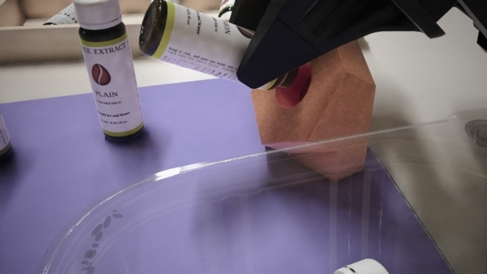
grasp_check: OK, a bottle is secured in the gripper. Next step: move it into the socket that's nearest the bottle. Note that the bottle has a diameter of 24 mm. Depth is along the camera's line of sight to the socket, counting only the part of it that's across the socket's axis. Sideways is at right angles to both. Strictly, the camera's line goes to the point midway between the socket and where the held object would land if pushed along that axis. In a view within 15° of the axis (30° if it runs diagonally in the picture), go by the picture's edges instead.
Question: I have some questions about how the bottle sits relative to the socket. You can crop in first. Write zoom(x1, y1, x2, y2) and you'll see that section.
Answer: zoom(90, 0, 360, 270)
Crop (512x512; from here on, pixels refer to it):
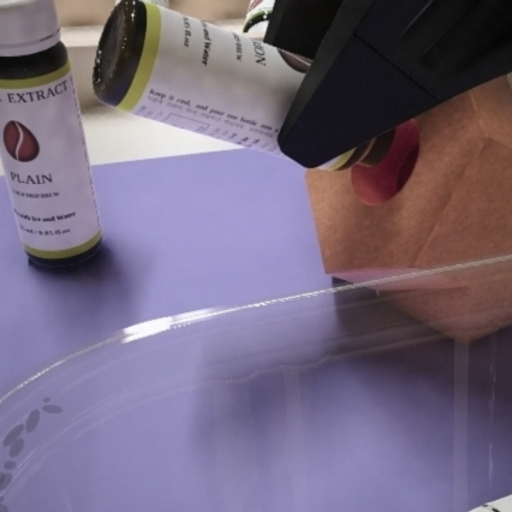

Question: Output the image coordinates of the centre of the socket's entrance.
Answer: (384, 158)

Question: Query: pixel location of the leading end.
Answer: (377, 135)

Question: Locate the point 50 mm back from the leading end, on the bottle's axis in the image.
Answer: (194, 76)

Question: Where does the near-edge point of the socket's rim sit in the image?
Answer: (413, 171)

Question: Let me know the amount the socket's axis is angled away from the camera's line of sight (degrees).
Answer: 52°

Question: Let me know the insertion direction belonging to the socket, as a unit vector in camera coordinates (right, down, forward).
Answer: [0.79, 0.25, 0.56]

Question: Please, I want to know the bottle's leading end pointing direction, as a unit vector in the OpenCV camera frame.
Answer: [0.86, 0.20, 0.47]

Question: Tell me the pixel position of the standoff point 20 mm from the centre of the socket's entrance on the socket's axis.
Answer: (323, 132)

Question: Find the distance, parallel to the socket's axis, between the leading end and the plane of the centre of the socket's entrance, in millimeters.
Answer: 5.9 mm

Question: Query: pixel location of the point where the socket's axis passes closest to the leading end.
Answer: (366, 150)

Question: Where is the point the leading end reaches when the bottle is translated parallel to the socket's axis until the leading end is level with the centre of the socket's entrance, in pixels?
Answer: (394, 143)

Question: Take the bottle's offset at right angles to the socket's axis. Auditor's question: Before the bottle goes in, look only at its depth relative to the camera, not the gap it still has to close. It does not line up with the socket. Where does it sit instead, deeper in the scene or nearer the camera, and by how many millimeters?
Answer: Nearer the camera, 1.4 mm

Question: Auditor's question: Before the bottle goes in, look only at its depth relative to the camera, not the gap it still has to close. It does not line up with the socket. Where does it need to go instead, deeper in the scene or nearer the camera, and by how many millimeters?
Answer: Deeper in the scene, 1.4 mm

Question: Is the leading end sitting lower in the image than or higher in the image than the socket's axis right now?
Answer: higher

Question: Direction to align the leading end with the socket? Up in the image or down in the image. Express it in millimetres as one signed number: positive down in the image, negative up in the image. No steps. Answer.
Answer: 4.5

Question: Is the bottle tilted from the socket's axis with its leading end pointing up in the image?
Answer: yes

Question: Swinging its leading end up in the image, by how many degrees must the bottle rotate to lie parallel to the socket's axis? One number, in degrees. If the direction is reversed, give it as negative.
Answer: -5

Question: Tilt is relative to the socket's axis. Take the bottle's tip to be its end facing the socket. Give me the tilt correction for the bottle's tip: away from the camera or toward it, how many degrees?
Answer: Away from the camera, 5°

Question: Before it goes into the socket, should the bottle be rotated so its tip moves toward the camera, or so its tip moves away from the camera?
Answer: It should be rotated so its tip moves away from the camera.

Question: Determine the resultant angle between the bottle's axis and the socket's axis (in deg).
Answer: 7°
